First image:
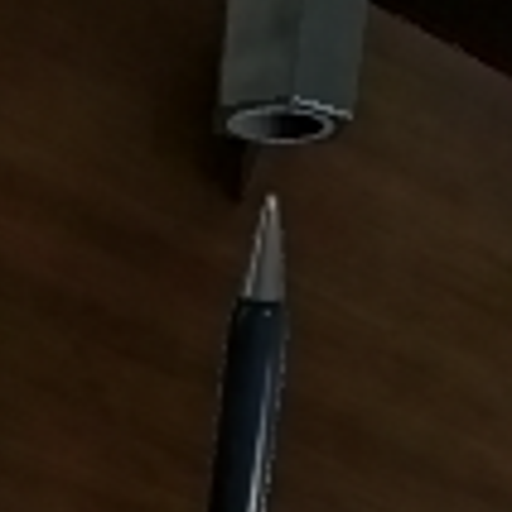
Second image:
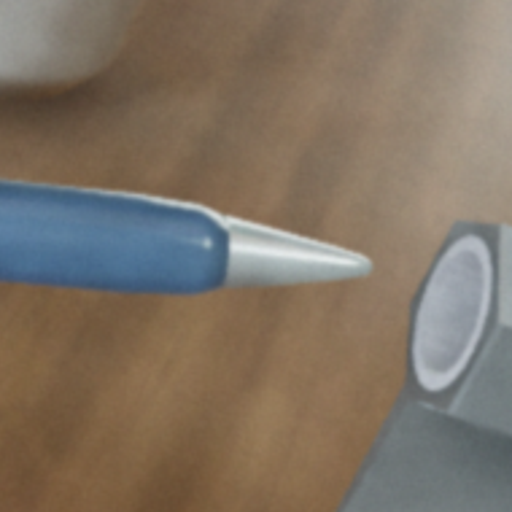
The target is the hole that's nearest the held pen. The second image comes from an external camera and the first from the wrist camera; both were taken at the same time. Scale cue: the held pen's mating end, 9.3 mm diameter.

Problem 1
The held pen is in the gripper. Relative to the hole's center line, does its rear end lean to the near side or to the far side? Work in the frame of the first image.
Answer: Far side

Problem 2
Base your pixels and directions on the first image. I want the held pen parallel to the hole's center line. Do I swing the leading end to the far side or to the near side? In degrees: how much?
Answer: Far side, 14°

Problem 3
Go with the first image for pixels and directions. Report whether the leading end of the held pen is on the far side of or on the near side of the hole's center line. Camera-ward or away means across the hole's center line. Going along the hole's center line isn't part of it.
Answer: Near side

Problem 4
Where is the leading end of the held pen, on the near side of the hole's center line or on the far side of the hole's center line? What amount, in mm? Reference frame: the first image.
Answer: Near side, 1.7 mm
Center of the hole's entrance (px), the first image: x=279, y=126
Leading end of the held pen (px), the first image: x=272, y=191
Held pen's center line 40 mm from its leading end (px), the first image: x=243, y=450
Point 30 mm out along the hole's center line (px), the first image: x=256, y=335
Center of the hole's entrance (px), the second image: x=451, y=312
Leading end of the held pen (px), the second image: x=372, y=267
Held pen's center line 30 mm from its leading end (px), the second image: x=71, y=237
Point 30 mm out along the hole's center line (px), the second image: x=173, y=214
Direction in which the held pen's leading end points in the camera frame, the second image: [0.99, 0.11, 0.04]
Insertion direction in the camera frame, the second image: [0.93, 0.34, 0.10]
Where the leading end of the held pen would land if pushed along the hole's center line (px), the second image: x=458, y=297
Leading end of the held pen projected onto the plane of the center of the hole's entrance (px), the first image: x=280, y=122

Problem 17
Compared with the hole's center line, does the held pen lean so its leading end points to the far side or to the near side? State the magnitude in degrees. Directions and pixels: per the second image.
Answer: Near side, 5°

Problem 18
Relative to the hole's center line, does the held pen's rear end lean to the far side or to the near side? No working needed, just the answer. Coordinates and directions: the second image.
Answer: Far side
